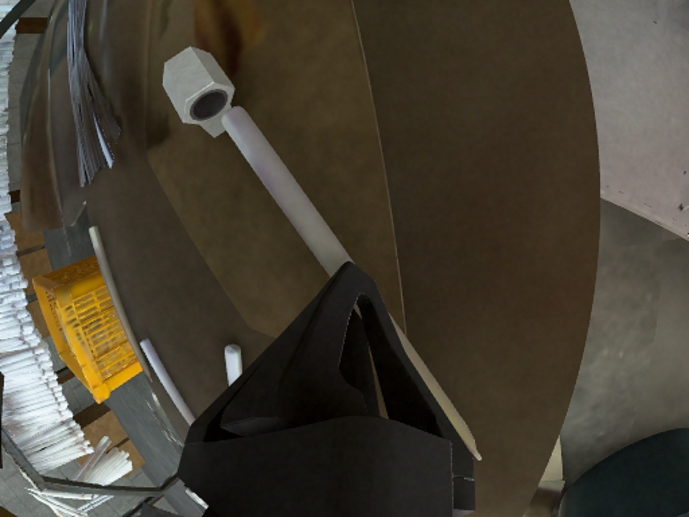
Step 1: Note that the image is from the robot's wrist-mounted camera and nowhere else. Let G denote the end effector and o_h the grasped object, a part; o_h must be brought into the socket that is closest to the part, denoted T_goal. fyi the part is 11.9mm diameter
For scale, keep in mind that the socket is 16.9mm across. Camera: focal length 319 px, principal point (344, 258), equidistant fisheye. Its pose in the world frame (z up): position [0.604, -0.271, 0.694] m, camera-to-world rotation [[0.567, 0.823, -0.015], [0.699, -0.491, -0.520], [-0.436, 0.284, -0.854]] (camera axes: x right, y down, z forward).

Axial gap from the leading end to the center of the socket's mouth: 14.7 mm
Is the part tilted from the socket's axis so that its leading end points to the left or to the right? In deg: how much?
Left, 1°
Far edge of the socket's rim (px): (214, 113)
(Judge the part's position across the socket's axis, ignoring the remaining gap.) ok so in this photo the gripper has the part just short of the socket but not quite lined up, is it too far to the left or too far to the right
too far to the right
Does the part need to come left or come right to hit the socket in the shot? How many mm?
Left, 6.4 mm
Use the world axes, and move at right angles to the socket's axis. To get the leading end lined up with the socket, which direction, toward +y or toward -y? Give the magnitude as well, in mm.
-y, 7.7 mm
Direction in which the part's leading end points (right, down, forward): [-0.58, -0.81, 0.01]
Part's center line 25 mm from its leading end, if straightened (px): (258, 154)
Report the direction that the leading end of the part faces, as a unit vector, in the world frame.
[-1.00, -0.02, 0.01]
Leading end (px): (231, 113)
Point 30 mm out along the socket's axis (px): (237, 149)
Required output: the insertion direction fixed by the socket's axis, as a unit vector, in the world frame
[-1.00, 0.00, 0.00]
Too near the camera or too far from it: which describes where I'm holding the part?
Too near the camera.
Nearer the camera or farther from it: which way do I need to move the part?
Farther from it.
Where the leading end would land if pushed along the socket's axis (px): (217, 93)
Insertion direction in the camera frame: [-0.57, -0.82, 0.02]
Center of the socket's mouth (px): (209, 105)
